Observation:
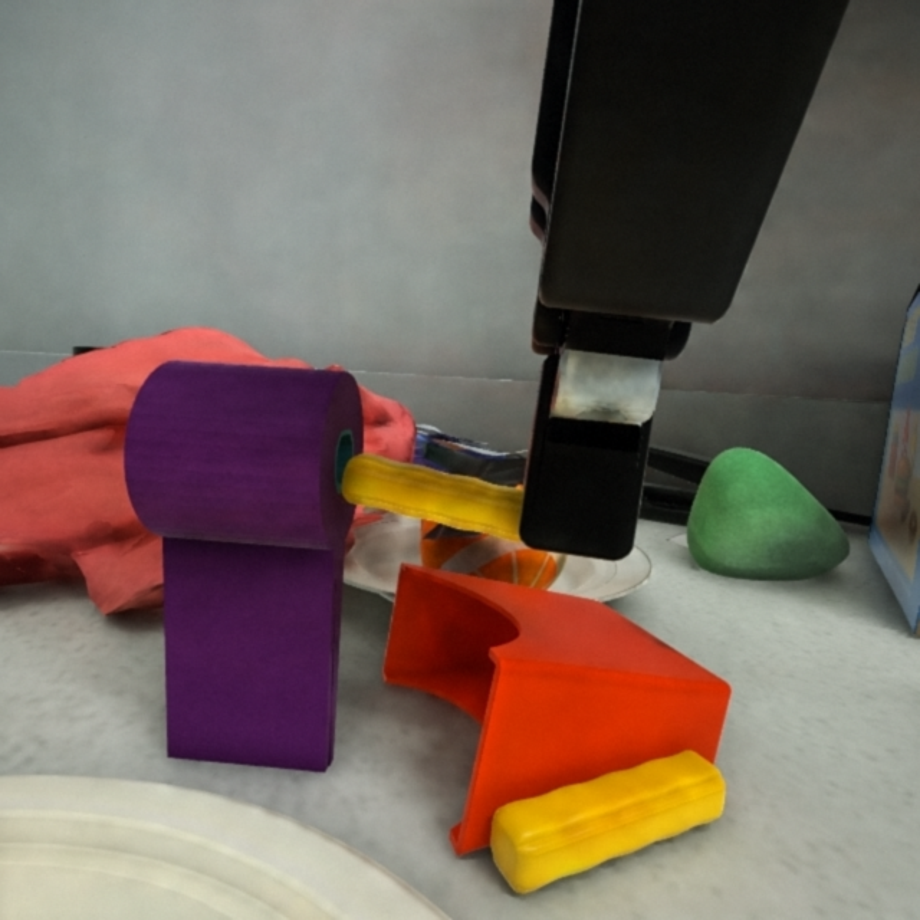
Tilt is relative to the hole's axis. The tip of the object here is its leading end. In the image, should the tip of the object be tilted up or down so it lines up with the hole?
down
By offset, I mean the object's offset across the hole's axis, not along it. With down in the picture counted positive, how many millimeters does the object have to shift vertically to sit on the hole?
-3 mm
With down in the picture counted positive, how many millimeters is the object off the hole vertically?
3 mm
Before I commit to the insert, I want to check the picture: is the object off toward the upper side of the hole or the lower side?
It's off toward the lower side in the picture.
